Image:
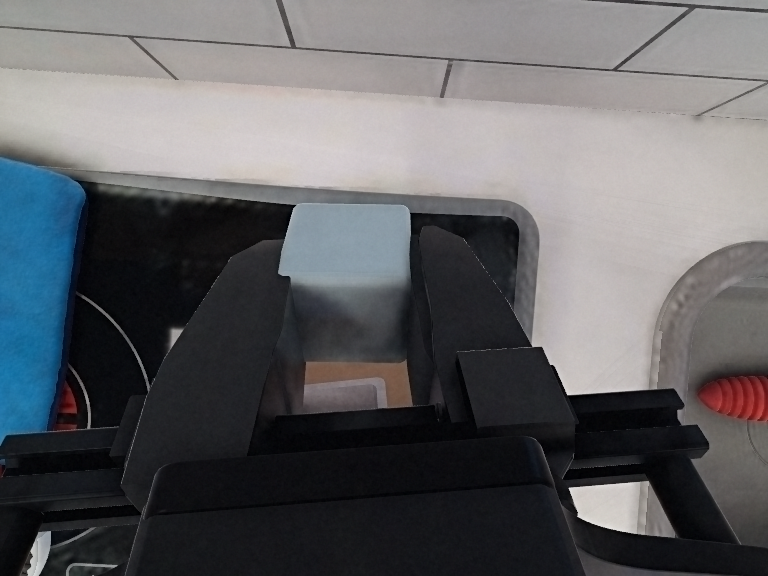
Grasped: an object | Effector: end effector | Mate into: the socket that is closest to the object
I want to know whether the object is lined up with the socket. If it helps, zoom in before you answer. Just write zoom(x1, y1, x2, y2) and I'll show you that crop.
zoom(130, 190, 490, 550)
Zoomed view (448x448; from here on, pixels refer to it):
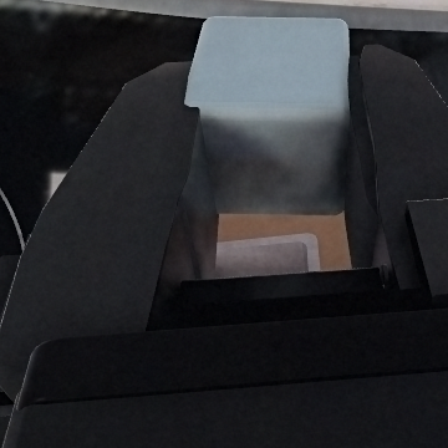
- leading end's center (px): (276, 165)
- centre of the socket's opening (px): (242, 293)
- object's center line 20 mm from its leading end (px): (271, 79)
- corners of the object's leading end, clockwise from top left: (219, 118), (343, 120), (344, 220), (199, 217)
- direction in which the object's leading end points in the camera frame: [0.00, 0.72, 0.69]
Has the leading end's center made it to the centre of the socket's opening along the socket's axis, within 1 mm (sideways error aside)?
no
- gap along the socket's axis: 31.4 mm
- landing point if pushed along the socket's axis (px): (294, 287)
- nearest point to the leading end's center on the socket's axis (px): (217, 172)
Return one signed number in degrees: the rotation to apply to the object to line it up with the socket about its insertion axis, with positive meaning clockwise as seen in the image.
-5.5
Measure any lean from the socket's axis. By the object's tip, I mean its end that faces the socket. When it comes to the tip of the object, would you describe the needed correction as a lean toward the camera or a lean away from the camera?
Toward
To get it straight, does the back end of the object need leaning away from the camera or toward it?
Away from the camera
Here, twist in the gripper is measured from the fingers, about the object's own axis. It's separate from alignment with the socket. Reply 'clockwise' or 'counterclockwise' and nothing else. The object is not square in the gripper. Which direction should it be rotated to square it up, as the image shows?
counterclockwise
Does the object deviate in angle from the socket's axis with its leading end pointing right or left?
left
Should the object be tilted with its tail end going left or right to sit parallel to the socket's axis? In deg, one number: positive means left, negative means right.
2.3
